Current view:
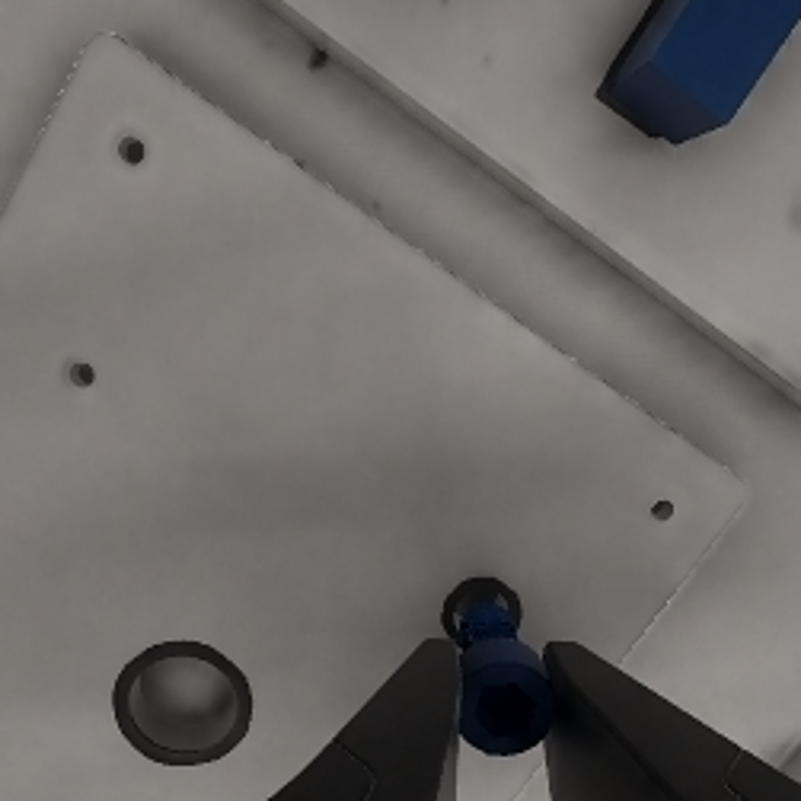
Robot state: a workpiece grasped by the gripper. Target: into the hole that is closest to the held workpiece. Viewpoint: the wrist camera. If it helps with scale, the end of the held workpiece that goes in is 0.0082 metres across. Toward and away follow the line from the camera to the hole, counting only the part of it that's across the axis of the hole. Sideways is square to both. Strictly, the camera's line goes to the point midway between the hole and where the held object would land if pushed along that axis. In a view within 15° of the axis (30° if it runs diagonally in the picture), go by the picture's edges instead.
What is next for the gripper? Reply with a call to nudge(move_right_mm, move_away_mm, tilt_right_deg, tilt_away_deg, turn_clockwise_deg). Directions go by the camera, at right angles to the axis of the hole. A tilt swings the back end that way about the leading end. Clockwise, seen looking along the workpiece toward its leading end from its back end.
nudge(0.1, -0.3, 4, 3, 0)
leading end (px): (485, 625)
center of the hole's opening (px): (481, 615)
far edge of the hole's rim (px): (492, 639)
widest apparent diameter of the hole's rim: 56 px
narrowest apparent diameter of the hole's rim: 51 px
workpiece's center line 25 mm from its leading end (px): (501, 697)
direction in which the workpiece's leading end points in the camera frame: [0.02, -0.27, 0.96]
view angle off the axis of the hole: 24°
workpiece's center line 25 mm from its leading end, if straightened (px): (518, 701)
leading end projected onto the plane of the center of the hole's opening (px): (482, 617)
